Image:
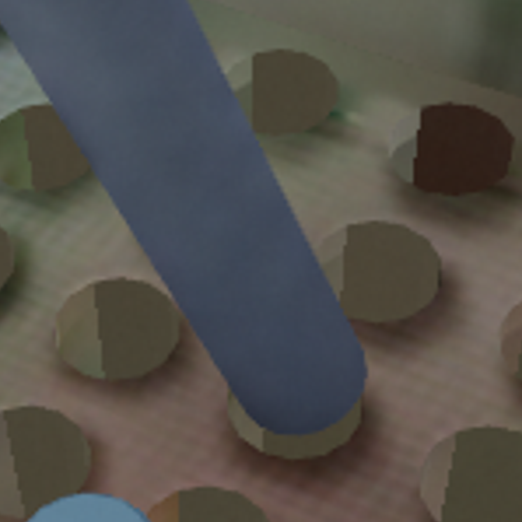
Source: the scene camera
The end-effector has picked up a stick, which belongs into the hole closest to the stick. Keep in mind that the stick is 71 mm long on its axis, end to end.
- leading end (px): [300, 377]
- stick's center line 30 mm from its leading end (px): [156, 120]
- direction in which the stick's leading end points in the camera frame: [0.46, 0.45, 0.77]
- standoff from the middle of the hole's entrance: 2.4 mm
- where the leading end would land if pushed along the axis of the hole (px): [299, 397]
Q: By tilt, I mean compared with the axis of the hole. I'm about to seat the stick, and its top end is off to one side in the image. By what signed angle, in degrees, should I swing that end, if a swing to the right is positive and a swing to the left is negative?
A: 15°
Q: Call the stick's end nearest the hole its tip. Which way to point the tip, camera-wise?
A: Toward the camera.
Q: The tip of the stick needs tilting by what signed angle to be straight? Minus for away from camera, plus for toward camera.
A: +7°
